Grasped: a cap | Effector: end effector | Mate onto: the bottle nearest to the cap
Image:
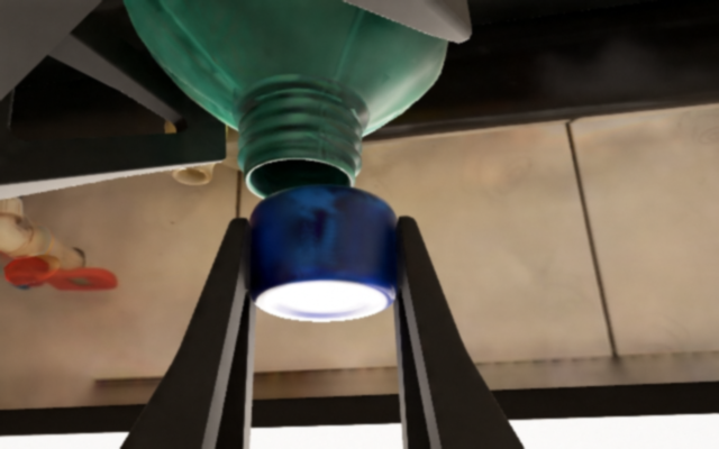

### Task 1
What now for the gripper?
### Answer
Swing the cap's tail end 4.8° farther from the camera, pivoting on its leading end. Shift the cap 6 mm left. Then push it straight on.
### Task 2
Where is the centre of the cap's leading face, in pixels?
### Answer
x=324, y=220
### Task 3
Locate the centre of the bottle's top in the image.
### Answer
x=300, y=184
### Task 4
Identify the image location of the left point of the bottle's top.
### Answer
x=243, y=182
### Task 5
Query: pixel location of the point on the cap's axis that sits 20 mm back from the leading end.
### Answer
x=324, y=301
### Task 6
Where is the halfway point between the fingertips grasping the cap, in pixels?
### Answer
x=324, y=225
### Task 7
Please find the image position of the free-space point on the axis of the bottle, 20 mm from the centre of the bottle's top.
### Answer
x=298, y=262
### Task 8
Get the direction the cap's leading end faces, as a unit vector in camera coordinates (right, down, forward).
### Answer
[-0.03, -0.90, 0.44]
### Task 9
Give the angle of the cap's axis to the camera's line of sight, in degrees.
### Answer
63.2°
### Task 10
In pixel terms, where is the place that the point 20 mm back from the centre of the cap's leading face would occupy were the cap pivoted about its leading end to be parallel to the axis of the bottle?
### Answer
x=323, y=303
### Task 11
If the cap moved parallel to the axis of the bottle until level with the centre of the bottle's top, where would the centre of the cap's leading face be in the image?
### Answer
x=324, y=183
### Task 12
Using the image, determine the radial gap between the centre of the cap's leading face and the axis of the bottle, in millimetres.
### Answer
6 mm
